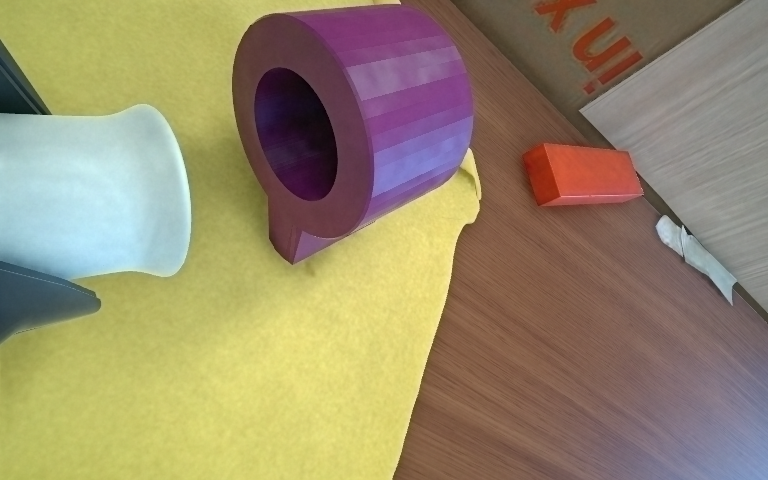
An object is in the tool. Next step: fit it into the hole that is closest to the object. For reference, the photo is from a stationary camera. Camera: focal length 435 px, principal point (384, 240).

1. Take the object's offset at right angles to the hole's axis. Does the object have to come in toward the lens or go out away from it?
out
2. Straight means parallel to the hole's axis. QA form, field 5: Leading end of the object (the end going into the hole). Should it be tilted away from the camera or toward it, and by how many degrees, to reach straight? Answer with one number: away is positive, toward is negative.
-3.5°
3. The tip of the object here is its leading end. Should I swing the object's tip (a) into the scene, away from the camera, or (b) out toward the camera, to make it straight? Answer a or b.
b
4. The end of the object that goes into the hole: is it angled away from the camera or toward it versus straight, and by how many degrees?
Away from the camera, 3.5°
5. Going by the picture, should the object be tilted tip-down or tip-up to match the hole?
tip-up
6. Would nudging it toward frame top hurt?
No
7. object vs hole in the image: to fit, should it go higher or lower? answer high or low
high
